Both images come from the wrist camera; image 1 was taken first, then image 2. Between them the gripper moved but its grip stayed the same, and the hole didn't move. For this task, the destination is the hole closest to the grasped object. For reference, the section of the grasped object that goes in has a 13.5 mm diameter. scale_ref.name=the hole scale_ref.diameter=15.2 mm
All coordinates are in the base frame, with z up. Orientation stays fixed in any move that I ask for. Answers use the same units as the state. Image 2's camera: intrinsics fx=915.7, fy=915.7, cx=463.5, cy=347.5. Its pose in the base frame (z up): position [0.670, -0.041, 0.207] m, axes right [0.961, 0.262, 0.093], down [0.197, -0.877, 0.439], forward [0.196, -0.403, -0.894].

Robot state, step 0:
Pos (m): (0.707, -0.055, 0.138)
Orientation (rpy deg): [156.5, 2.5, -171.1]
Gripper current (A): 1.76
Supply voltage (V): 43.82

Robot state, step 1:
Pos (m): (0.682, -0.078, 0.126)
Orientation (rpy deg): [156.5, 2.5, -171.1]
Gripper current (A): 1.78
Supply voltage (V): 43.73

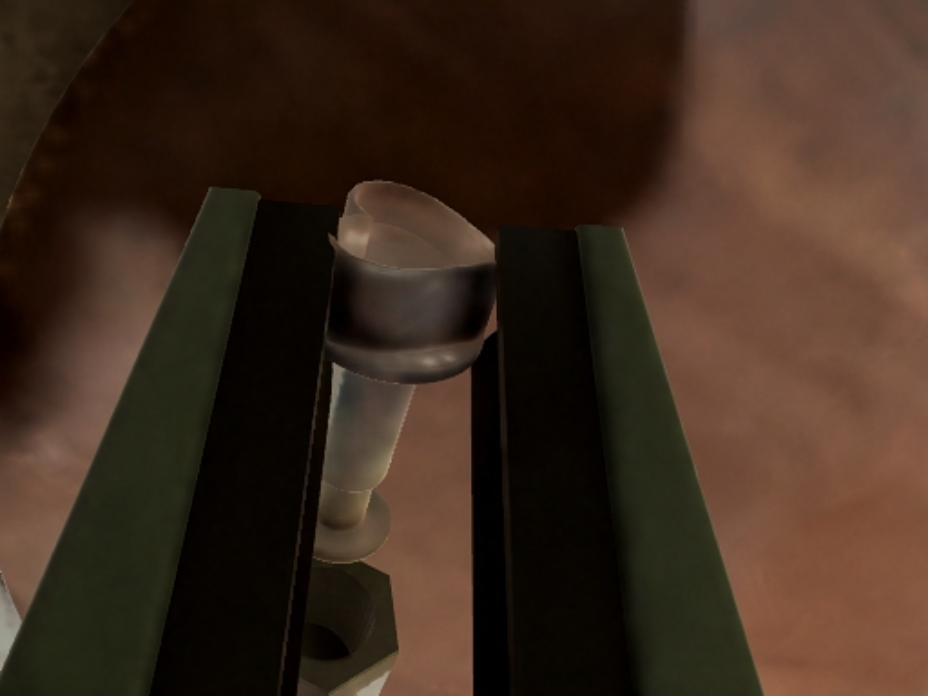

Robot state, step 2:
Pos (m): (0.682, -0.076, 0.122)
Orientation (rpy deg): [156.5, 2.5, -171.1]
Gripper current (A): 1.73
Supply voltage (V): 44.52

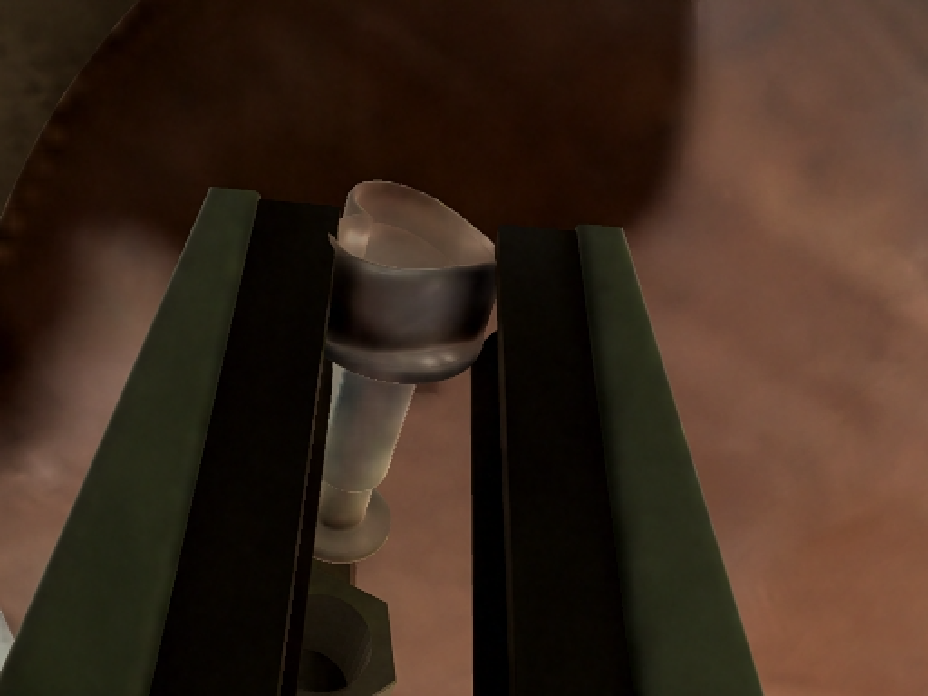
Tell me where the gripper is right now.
(0.682, -0.076, 0.122)
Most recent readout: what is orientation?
[156.5, 2.5, -171.1]
